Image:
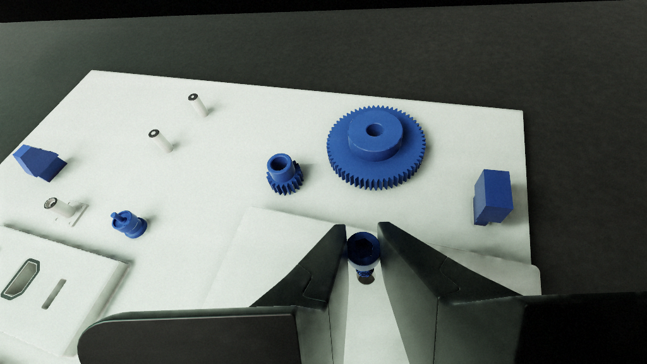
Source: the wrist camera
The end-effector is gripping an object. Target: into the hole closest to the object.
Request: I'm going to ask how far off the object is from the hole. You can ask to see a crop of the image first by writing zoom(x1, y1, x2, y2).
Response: zoom(310, 220, 410, 320)
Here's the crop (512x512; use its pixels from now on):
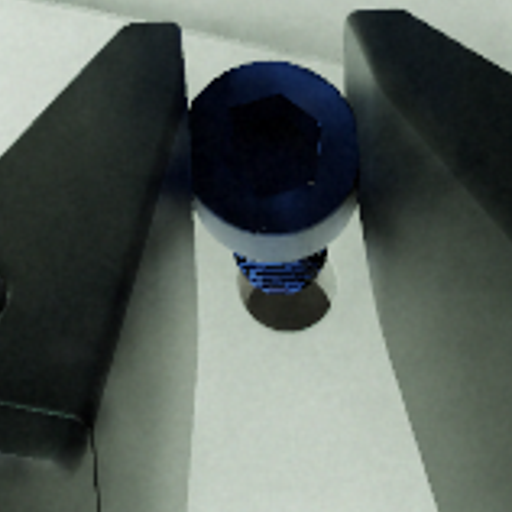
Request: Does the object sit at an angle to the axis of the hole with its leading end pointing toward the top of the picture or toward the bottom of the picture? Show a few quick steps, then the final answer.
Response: Leading end at (279,245)
20 mm back along its center line: (273,177)
If it were straight, that would be at (273,169)
The difference has a component of 7.8 px toward the bottom of the picture
At about 13.54 px/mm, that's 7.8 / 13.54 = 0.6 mm
Its back end leans asin(0.6 / 20) = 2° that way, so its leading end points toward the top of the picture
So: up
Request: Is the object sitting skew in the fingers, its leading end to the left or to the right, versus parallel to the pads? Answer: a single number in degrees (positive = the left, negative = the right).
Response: -4
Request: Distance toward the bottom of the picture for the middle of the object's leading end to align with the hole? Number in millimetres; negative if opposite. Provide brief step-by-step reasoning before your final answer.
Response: Leading end at (279,245), hole at (287,281)
Gap along the axis ≈ 18.7 mm
Pushed straight in, it lands at (283,300)
Its miss has a component of 18.9 px toward the bottom of the picture
Scale that way ≈ 10.85 px/mm
Offset = 18.9 / 10.85 = 1.7 mm
So: -1.7
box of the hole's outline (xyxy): [238, 234, 335, 330]
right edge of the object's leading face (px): (328,243)
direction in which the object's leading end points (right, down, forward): [0.14, 0.49, 0.86]
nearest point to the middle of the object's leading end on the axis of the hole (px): (283,224)
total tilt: 2°
